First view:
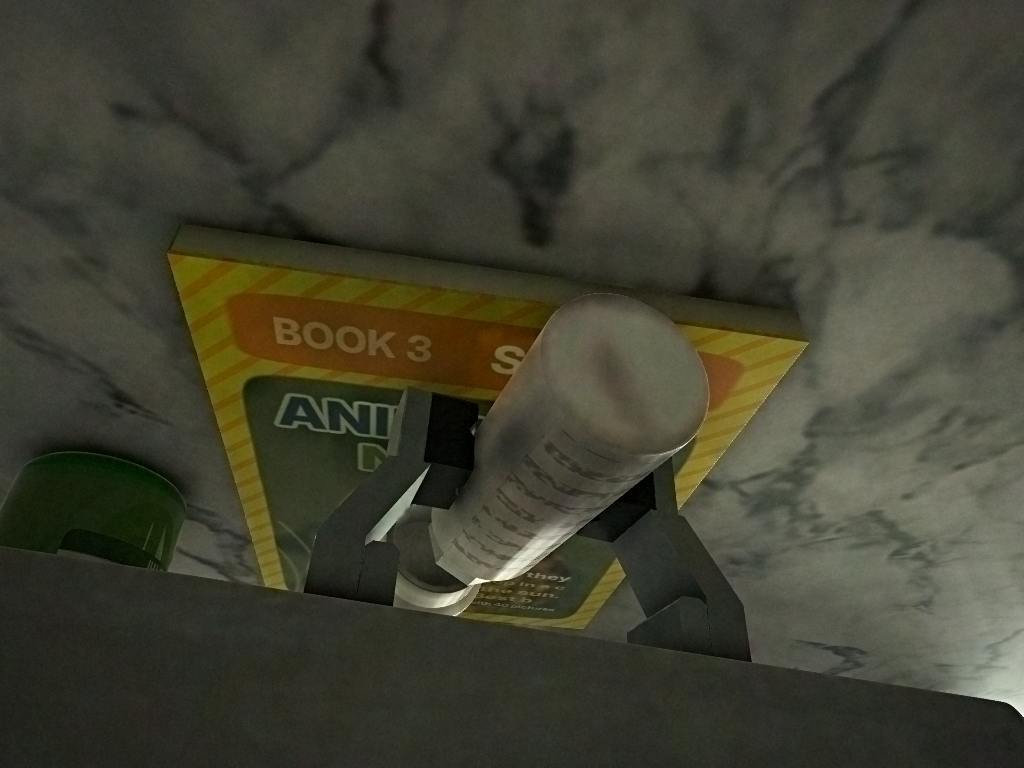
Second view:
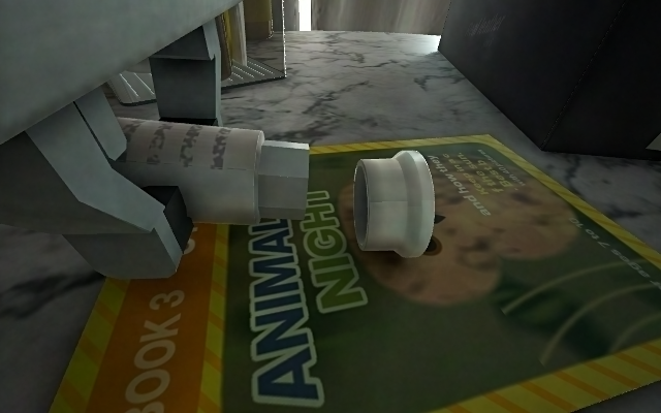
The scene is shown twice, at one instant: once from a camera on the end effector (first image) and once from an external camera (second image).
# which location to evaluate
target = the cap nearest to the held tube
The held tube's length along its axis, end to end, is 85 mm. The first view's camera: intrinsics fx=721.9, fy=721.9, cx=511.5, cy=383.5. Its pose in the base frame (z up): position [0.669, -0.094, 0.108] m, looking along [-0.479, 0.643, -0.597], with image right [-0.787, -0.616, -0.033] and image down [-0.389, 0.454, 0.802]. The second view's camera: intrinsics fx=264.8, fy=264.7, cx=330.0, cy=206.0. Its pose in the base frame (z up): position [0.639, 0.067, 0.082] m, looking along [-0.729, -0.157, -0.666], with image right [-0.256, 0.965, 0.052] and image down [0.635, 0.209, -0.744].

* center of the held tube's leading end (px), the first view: x=474, y=538
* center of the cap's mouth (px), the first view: x=439, y=541
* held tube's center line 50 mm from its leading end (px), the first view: x=547, y=457
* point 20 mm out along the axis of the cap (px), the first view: x=460, y=507
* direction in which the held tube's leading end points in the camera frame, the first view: [-0.32, 0.48, 0.81]
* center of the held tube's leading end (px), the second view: x=306, y=182
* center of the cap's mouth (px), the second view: x=359, y=205
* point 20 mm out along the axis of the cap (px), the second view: x=296, y=206
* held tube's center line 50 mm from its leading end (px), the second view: x=132, y=169
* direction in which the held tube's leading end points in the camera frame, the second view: [0.99, 0.06, 0.15]
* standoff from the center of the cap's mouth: 16.8 mm
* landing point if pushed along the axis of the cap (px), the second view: x=359, y=181
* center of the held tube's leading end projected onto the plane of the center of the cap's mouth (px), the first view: x=455, y=564
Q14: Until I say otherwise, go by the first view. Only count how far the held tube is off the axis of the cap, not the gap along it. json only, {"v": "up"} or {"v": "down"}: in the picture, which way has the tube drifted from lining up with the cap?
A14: {"v": "down"}
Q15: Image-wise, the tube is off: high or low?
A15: Low
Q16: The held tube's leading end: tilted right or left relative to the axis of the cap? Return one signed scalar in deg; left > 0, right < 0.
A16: -0.9
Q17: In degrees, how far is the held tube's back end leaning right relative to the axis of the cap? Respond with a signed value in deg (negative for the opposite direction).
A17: -0.9
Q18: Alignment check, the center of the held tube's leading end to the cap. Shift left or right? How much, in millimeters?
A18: left, 4.8 mm
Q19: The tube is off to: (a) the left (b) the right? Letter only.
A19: b
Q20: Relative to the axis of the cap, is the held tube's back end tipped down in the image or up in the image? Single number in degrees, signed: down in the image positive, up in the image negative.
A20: 6.8
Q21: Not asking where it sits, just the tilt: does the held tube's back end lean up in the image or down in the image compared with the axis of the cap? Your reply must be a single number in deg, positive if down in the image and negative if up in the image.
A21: 6.8
